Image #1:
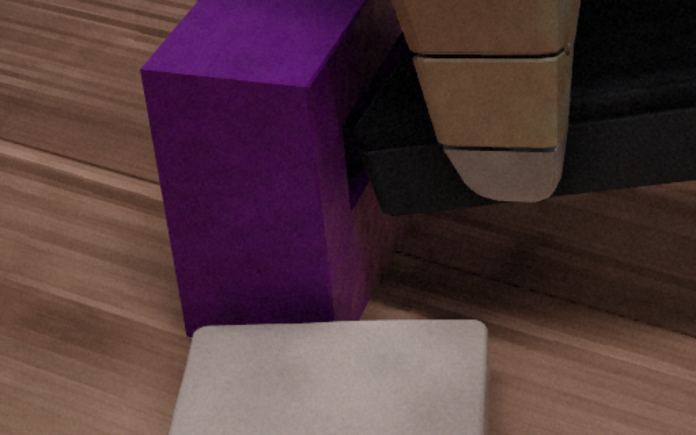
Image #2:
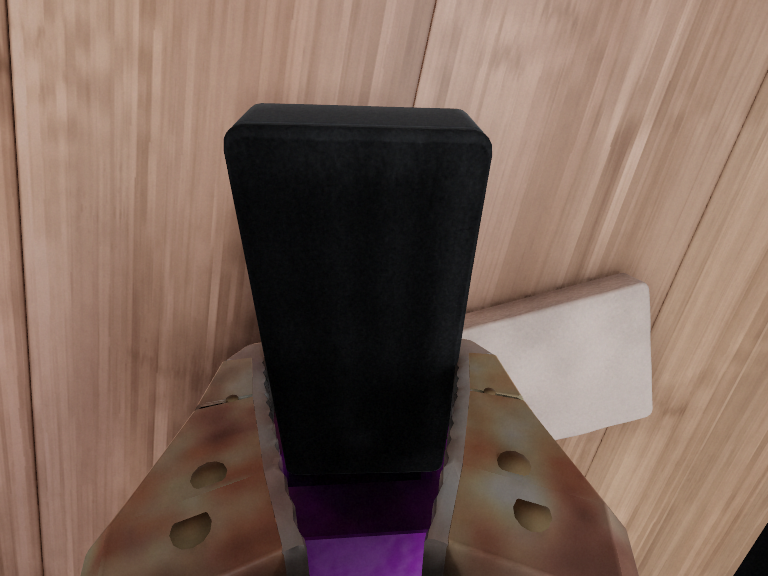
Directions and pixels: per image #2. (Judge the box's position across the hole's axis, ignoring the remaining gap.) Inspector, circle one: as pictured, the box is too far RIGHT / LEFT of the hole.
Right

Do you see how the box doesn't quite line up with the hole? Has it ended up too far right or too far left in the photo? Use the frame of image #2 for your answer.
It's ended up too far right.

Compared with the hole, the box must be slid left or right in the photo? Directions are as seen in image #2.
Left

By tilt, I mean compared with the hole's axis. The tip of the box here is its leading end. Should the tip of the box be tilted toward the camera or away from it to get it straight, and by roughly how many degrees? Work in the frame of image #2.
Toward the camera, 16°
